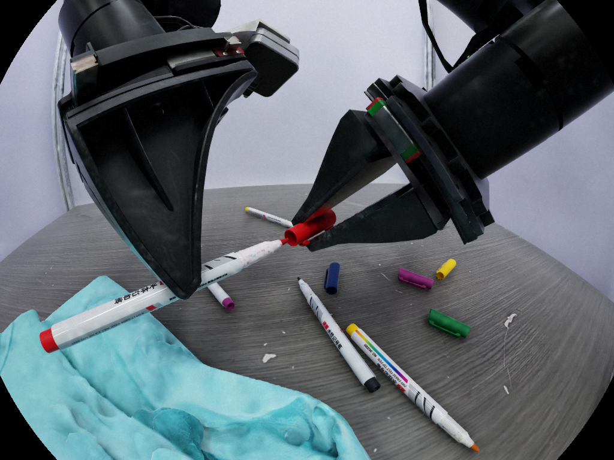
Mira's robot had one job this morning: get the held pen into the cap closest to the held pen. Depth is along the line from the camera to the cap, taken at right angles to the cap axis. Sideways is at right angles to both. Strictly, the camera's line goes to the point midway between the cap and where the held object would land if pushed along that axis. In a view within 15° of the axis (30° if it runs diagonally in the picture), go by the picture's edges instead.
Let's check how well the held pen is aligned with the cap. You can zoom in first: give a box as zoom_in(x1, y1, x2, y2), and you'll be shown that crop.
zoom_in(250, 190, 350, 290)
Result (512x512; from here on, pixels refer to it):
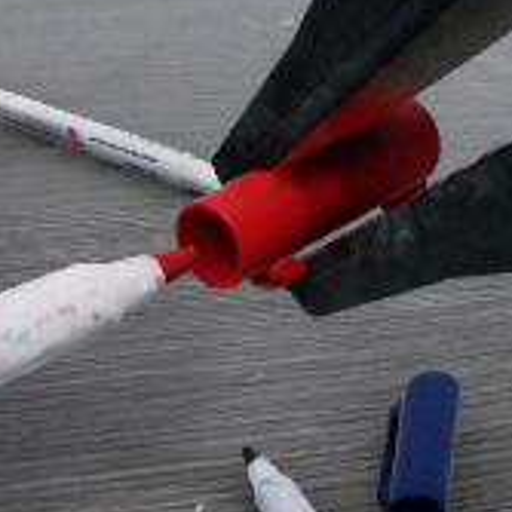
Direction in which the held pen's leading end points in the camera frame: [0.66, -0.28, 0.70]
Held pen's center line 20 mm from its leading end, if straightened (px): x=64, y=324
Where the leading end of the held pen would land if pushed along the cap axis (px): x=206, y=248
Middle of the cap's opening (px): x=207, y=247
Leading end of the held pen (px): x=196, y=254
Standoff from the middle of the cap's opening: 2 mm
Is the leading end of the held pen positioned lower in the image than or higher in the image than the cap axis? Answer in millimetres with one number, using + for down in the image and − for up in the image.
0
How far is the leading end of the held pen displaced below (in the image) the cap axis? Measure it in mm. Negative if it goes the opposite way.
0
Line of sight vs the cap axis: 50°
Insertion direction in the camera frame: [0.63, -0.34, 0.70]
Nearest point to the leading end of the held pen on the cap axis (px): x=197, y=252
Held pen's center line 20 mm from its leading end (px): x=59, y=313
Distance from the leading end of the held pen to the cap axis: 0 mm
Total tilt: 4°
